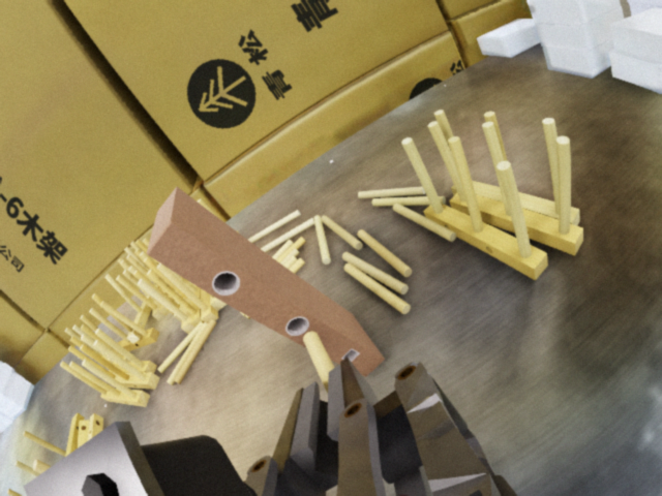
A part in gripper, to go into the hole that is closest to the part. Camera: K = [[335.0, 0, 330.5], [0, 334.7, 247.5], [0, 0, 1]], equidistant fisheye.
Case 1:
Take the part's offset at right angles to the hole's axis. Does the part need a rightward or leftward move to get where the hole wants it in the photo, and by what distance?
Leftward, 4.1 mm
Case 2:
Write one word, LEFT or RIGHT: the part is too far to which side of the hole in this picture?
RIGHT
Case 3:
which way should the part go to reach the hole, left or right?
left
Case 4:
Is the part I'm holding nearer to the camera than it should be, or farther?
It's farther than it should be.
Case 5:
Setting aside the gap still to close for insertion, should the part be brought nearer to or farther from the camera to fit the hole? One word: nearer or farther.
nearer
